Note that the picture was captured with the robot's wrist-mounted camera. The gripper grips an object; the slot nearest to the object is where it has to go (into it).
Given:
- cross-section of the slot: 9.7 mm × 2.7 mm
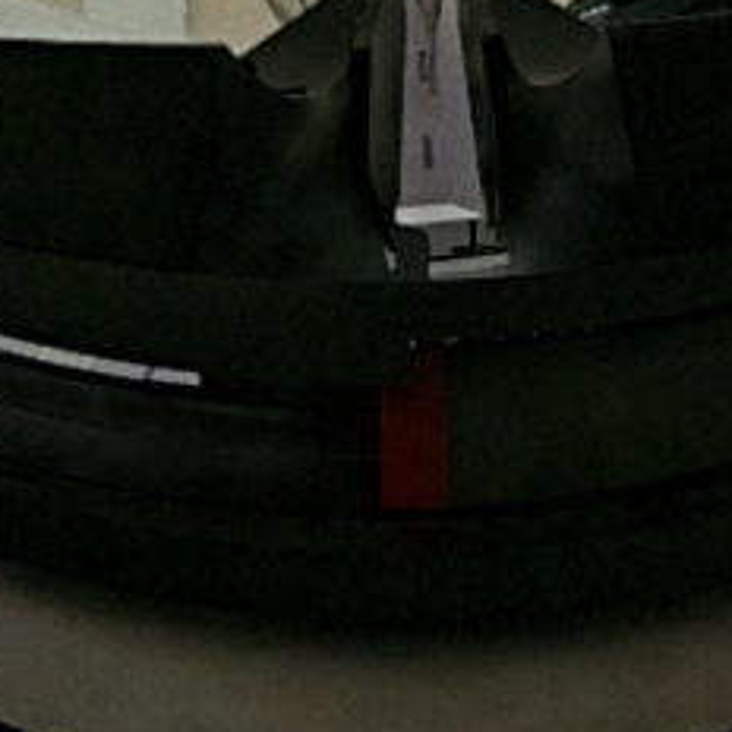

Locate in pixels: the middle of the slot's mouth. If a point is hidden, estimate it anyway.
(422, 67)
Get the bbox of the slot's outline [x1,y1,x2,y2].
[416, 49, 428, 84]
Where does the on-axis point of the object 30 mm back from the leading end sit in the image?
(430, 30)
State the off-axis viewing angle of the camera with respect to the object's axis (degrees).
26°
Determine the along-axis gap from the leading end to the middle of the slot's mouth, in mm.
1 mm
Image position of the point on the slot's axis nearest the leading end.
(420, 65)
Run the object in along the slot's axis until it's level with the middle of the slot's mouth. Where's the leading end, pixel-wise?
(434, 89)
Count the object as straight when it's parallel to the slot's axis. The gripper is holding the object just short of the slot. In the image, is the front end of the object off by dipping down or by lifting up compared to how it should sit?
down
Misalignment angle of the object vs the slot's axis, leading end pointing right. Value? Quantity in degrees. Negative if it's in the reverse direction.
-15
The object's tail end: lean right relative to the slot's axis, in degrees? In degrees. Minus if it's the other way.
15
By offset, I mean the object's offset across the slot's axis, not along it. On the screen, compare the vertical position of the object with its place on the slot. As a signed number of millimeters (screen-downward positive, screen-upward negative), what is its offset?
+7 mm
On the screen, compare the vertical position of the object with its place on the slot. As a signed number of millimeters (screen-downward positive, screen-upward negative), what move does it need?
-7 mm
